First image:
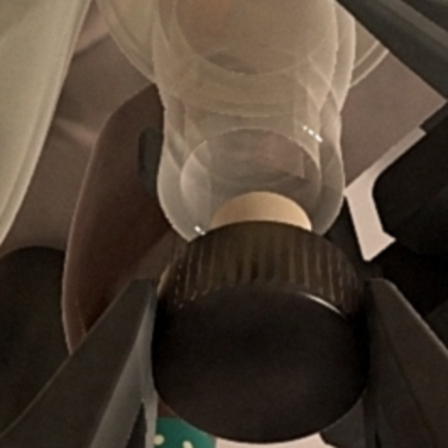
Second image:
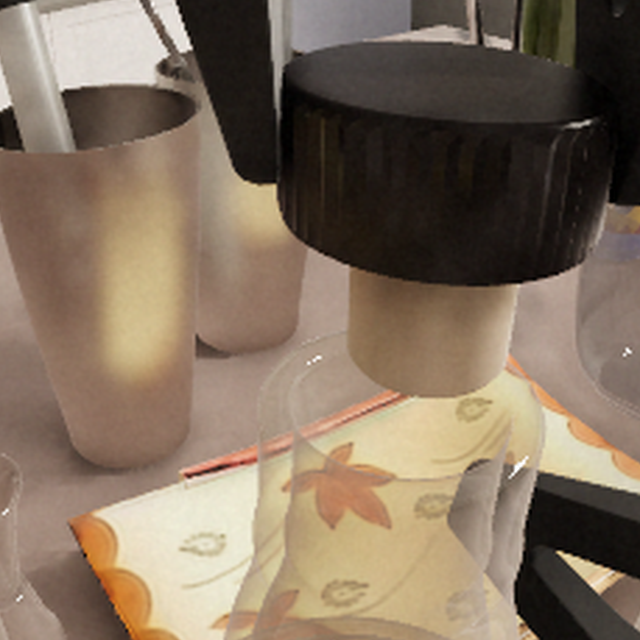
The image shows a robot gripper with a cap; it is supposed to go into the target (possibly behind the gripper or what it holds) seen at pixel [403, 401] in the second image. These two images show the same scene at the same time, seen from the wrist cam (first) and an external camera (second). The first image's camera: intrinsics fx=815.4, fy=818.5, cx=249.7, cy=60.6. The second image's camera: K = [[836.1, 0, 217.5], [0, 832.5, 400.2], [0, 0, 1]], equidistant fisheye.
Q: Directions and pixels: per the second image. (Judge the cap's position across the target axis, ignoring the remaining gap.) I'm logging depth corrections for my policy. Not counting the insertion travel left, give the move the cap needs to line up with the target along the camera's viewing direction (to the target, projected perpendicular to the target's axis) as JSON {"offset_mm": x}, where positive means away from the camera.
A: {"offset_mm": 1.6}

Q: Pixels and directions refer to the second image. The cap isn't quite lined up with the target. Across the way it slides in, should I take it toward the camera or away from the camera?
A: away

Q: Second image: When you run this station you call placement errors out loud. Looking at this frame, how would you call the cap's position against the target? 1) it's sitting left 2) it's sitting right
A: 2

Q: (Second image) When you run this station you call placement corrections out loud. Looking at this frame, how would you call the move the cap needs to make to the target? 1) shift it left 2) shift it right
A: 1

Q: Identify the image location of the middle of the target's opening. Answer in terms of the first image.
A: (250, 191)

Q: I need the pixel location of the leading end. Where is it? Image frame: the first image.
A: (260, 228)

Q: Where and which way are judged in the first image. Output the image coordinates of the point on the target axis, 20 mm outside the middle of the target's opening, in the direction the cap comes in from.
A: (249, 280)

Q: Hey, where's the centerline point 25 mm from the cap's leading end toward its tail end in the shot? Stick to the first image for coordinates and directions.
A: (260, 357)

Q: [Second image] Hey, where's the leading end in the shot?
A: (426, 355)

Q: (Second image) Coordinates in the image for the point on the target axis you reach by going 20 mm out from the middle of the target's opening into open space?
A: (419, 222)

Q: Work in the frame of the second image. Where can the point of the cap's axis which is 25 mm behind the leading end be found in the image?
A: (447, 101)

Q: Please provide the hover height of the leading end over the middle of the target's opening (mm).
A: 6.9 mm

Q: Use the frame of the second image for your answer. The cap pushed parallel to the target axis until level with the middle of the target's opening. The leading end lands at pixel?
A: (419, 412)

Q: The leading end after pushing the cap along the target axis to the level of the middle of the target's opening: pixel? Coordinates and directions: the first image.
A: (260, 200)
